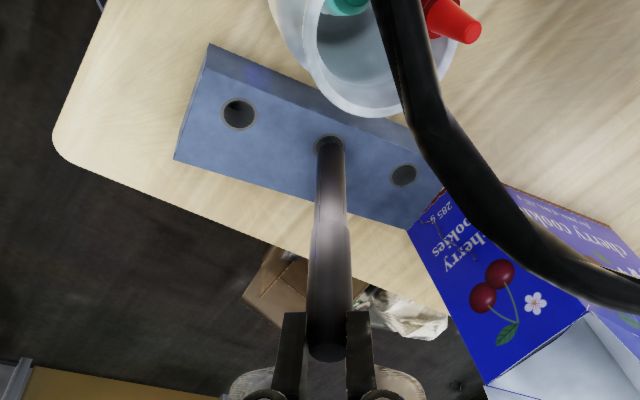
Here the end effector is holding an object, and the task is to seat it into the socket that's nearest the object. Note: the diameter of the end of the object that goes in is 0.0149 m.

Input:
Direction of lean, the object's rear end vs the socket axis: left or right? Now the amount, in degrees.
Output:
9° left
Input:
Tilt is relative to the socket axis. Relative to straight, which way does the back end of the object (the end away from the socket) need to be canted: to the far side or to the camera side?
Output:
Far side
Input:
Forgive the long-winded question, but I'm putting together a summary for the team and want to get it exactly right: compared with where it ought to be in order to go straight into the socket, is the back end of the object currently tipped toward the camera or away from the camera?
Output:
Toward
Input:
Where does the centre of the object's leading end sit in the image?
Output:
(330, 153)
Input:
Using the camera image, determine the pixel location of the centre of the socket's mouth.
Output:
(329, 147)
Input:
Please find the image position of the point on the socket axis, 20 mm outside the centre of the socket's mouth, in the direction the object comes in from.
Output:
(335, 168)
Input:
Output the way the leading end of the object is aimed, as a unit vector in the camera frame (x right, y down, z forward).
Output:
[0.02, -0.63, 0.78]
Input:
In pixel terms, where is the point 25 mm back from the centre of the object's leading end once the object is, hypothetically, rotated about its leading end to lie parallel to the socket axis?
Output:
(339, 180)
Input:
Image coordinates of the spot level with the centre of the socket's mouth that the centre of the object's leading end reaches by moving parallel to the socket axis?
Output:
(329, 148)
